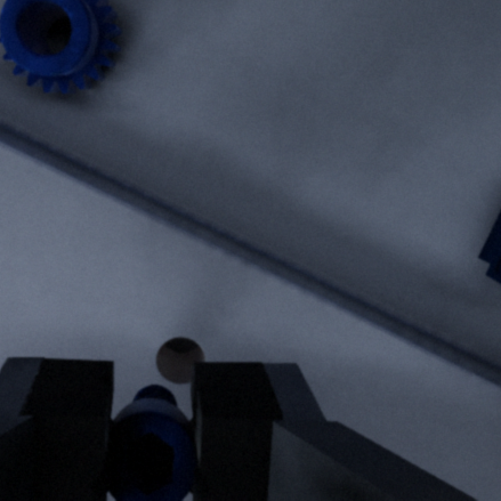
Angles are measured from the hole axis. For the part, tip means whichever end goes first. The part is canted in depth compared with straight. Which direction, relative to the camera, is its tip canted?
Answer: Away from the camera
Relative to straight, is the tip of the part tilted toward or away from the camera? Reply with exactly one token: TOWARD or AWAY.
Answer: AWAY
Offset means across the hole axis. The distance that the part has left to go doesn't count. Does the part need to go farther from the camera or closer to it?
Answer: Closer to the camera, by 4 mm.
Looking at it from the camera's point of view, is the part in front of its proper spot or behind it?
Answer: behind
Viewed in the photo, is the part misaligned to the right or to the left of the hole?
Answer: Left
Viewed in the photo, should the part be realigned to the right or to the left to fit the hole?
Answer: Right
